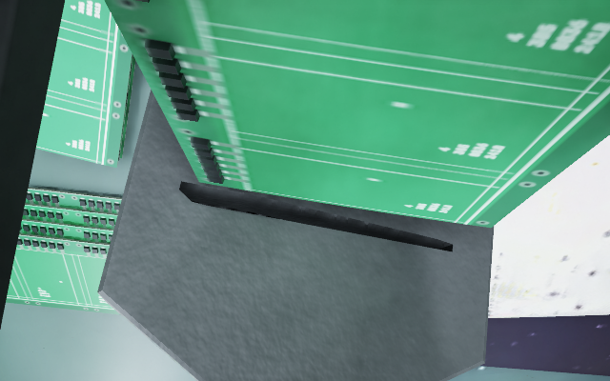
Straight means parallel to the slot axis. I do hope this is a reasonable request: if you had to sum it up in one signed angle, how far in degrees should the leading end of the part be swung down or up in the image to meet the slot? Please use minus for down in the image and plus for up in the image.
+3°
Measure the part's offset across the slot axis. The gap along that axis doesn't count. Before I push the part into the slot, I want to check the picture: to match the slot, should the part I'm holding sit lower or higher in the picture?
lower
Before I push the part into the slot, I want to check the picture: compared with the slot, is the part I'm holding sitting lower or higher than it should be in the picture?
higher
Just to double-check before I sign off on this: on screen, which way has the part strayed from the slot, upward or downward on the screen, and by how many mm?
Upward, 2.0 mm
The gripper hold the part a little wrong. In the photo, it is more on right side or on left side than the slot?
Right side
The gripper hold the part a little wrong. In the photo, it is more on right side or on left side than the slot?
Right side
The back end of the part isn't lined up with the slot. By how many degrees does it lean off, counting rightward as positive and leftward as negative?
-15°
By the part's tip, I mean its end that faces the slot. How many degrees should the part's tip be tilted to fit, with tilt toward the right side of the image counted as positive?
-15°
